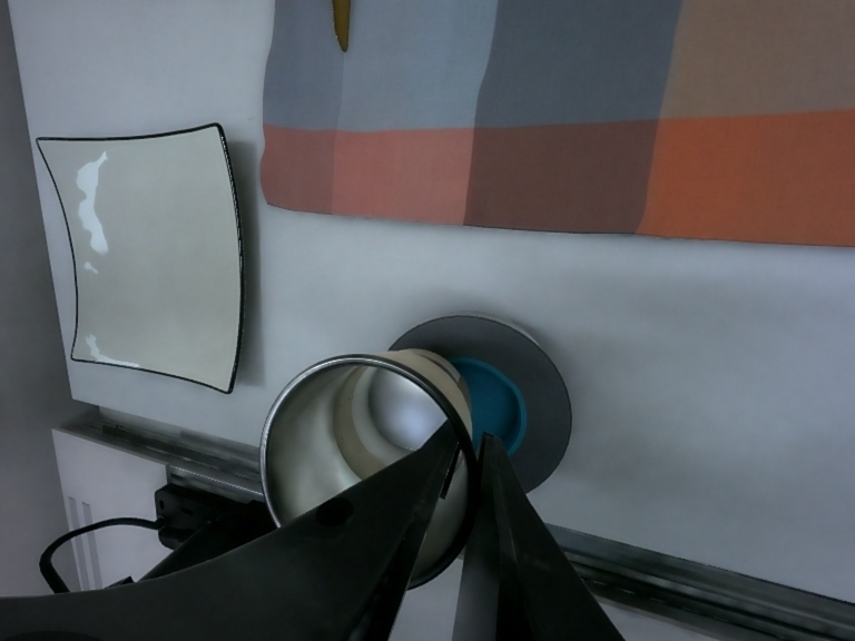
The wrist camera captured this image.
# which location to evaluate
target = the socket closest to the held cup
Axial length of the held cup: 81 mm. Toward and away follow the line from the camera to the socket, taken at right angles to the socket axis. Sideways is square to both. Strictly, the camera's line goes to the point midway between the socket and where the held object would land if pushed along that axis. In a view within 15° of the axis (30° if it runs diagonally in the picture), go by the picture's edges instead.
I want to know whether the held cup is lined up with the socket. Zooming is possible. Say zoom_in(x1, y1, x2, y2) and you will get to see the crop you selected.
zoom_in(230, 280, 550, 600)
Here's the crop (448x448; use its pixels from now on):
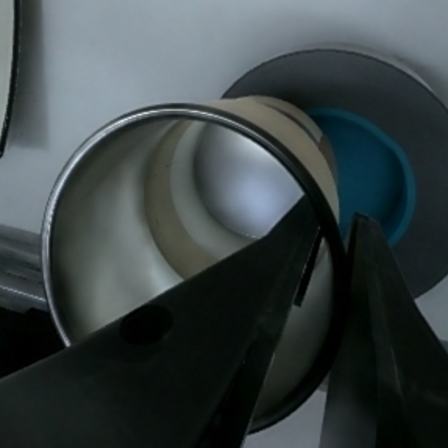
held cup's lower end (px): (260, 168)
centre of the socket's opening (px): (325, 187)
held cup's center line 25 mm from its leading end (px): (245, 187)
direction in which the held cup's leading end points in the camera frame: [0.20, 0.01, 0.98]
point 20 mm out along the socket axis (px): (320, 211)
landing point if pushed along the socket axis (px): (263, 163)
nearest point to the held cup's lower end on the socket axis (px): (323, 193)
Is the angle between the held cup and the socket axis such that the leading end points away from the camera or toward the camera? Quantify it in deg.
away, 8°
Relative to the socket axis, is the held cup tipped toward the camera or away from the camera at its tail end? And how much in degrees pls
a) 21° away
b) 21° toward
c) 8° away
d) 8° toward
d
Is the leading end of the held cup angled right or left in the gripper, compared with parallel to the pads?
left
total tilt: 8°
